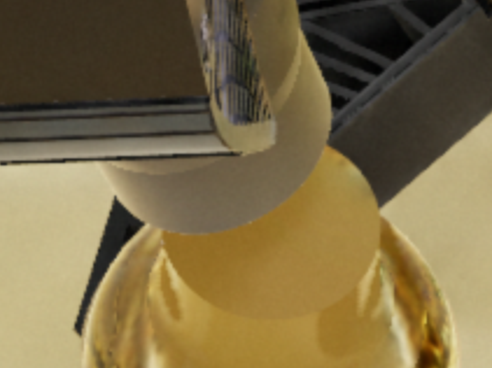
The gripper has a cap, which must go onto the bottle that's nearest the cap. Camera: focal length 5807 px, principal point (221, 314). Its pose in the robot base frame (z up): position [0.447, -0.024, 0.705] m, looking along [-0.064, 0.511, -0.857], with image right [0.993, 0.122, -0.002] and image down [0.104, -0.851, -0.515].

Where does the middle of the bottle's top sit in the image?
(270, 224)

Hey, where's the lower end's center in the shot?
(218, 135)

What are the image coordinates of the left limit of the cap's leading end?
(104, 154)

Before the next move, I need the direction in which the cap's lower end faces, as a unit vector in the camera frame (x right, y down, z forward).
[0.29, 0.52, 0.80]

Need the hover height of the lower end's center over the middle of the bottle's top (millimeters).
9.9 mm

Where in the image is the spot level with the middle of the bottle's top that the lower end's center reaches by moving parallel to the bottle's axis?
(218, 182)

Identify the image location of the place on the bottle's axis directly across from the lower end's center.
(271, 178)

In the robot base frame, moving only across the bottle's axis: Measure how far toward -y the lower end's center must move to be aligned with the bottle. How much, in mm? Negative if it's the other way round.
4.9

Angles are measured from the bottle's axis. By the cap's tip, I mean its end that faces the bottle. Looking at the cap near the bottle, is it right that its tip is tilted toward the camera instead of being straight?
Yes

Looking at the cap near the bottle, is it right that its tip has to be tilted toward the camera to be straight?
No

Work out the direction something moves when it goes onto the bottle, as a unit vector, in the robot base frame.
[0.00, 0.00, -1.00]

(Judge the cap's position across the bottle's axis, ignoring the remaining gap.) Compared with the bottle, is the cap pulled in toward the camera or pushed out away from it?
Pushed out

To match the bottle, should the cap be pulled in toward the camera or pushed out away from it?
Pulled in

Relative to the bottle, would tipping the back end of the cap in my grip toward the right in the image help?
Yes

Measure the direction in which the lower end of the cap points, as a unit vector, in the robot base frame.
[0.29, 0.00, -0.96]

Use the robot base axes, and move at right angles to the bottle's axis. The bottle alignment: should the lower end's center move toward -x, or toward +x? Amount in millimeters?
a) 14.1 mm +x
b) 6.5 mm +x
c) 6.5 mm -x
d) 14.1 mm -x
b
